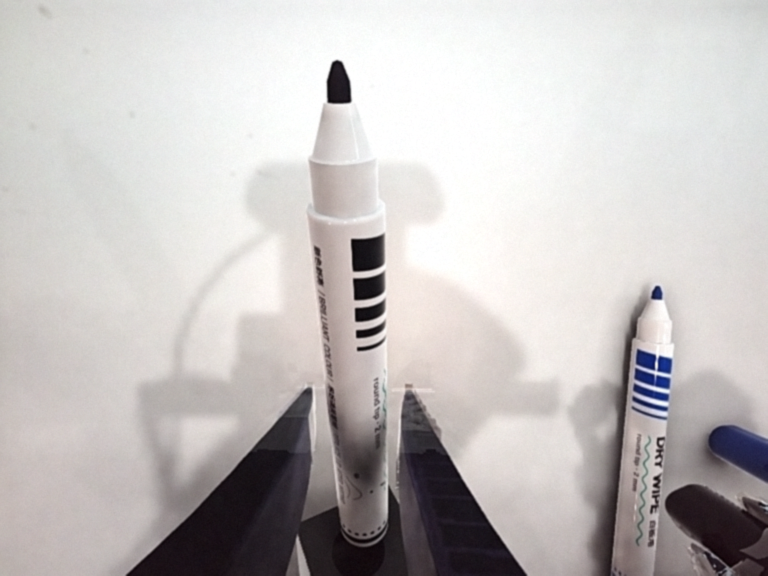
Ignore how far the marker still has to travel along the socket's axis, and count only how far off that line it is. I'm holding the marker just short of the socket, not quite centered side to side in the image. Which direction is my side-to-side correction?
Leftward.
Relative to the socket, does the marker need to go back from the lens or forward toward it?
Forward toward the lens, 5.7 mm.
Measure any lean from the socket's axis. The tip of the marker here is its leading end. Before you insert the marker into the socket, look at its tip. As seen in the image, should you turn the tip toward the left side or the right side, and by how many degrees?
The left side, 3.3 degrees
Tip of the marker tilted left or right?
Right
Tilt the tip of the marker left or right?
Left
